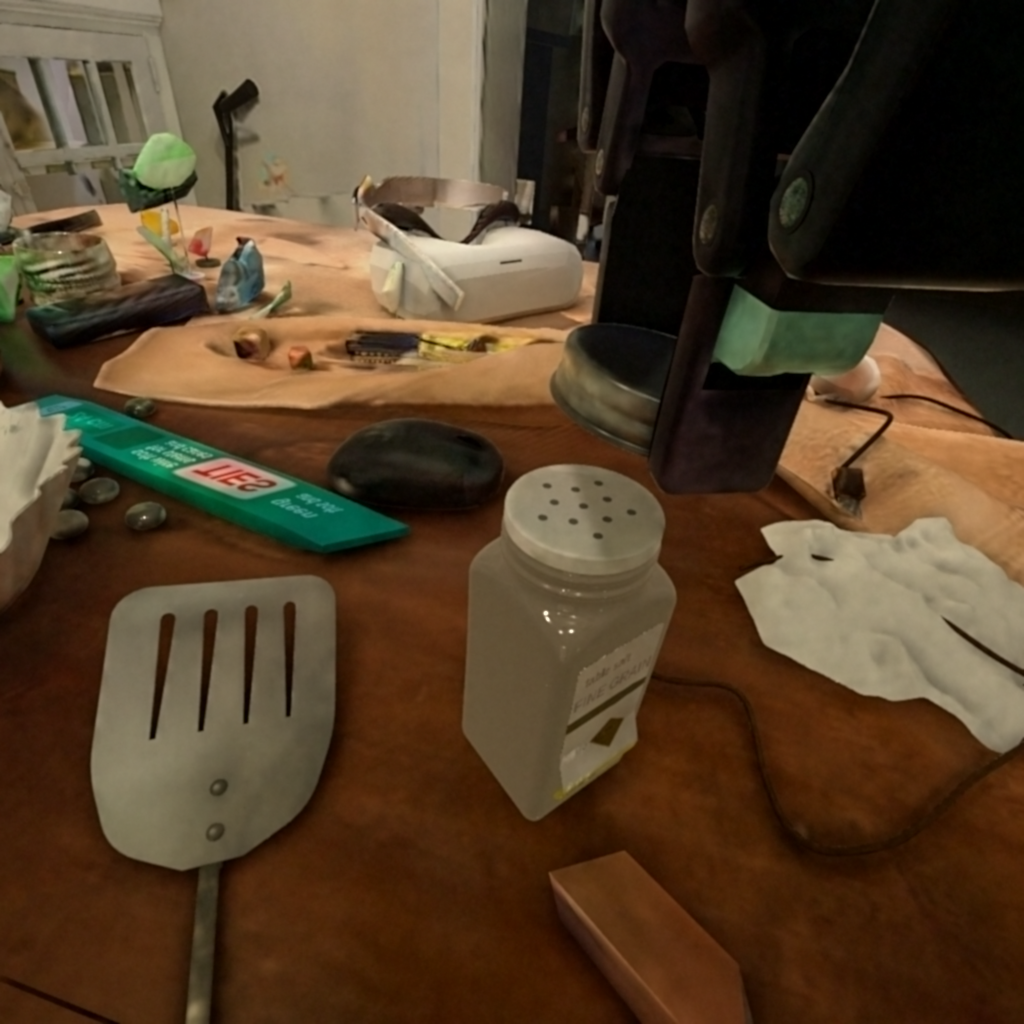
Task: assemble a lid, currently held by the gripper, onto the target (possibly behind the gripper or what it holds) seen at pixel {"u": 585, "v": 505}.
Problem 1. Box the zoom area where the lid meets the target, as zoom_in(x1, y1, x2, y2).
zoom_in(430, 250, 850, 670)
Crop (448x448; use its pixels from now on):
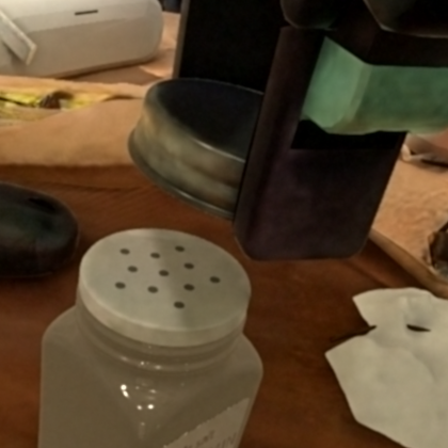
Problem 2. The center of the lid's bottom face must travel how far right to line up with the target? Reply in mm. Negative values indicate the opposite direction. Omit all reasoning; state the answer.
-9.9
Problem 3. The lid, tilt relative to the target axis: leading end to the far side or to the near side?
near side
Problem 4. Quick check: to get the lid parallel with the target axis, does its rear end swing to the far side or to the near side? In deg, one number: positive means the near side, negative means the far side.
+3
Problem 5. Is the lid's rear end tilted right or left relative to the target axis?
right
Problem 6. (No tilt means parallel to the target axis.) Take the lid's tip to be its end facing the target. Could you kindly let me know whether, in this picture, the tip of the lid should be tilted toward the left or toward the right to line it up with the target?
The tip should be tilted toward the right.
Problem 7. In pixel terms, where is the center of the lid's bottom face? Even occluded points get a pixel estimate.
[233, 172]
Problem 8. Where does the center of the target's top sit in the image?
[165, 272]
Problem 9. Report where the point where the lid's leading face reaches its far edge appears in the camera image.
[237, 135]
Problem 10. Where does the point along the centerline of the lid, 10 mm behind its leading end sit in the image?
[252, 127]
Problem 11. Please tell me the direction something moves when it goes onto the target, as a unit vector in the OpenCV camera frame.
[-0.07, 0.80, 0.60]
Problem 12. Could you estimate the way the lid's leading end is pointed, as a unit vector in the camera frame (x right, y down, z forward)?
[-0.23, 0.79, 0.57]
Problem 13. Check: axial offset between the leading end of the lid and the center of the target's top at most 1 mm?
no
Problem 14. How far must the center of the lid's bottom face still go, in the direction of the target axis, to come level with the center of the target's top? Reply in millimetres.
27.0 mm
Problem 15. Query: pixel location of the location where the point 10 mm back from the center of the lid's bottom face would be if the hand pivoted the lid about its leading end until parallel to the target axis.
[244, 126]
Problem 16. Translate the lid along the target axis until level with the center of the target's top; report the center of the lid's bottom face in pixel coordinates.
[208, 280]
